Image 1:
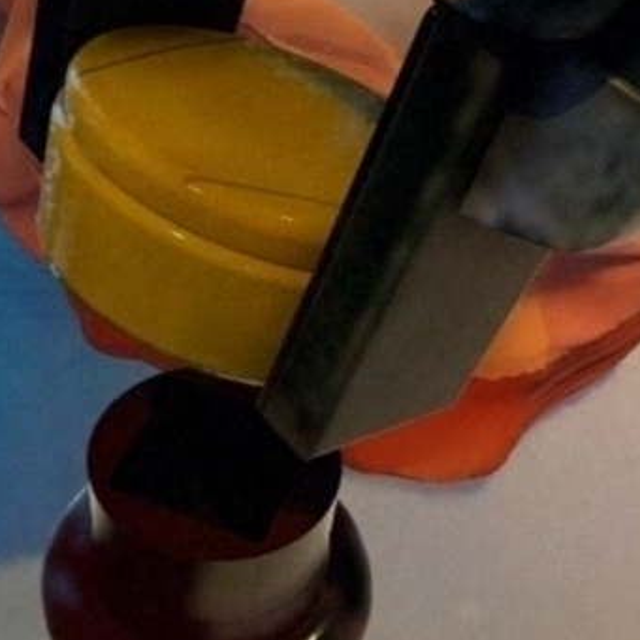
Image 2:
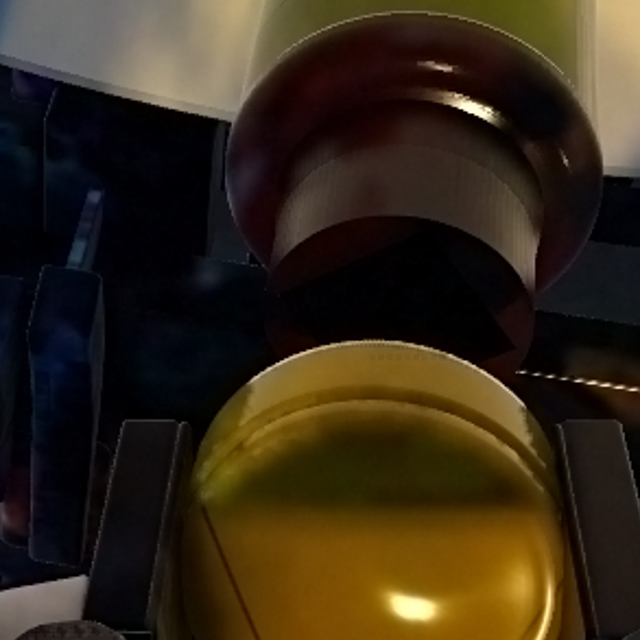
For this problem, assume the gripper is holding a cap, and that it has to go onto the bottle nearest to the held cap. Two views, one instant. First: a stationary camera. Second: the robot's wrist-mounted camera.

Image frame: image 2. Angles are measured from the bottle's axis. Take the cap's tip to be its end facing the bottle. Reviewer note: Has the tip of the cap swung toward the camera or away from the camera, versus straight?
The tip has swung 16° away from the camera.
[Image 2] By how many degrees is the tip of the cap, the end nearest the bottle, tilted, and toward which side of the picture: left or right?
2° to the left
